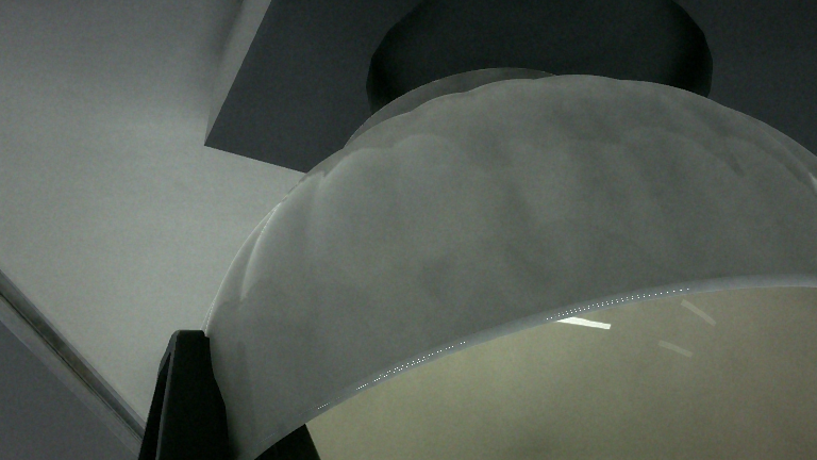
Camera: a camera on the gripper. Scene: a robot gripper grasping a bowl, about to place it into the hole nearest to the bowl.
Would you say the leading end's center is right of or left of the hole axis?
left

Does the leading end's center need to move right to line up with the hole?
yes

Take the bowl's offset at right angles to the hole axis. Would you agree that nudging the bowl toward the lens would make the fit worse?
Yes

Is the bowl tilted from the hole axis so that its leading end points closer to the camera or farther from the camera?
farther

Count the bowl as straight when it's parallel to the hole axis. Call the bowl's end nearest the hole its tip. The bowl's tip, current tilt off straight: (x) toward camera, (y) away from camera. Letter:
y

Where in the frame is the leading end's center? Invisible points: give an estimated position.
[468, 166]

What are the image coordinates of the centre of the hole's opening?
[536, 94]

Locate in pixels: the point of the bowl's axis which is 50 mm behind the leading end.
[540, 395]

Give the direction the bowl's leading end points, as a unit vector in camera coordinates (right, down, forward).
[-0.21, -0.81, 0.55]

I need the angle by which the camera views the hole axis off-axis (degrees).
51 deg

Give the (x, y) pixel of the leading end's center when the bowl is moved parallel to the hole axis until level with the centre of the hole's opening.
[467, 83]

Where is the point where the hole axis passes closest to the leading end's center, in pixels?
[540, 176]
